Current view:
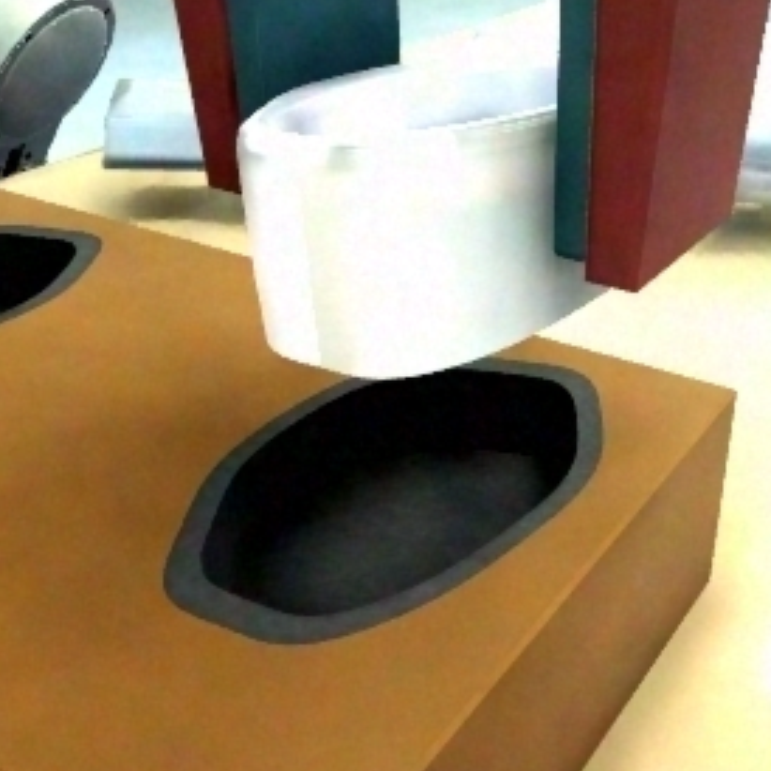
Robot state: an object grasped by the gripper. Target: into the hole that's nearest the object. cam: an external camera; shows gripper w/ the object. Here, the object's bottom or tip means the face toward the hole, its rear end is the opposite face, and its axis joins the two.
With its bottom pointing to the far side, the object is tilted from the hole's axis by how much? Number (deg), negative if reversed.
1
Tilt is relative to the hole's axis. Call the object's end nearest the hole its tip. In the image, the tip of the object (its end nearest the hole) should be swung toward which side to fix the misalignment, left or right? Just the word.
left
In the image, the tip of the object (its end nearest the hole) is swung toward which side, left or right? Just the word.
right
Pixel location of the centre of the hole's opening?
(405, 467)
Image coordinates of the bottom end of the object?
(472, 259)
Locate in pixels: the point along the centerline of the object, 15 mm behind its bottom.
(469, 94)
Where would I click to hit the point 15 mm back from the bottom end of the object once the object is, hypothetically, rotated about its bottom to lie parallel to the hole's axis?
(474, 94)
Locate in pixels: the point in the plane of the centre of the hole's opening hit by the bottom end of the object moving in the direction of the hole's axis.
(470, 468)
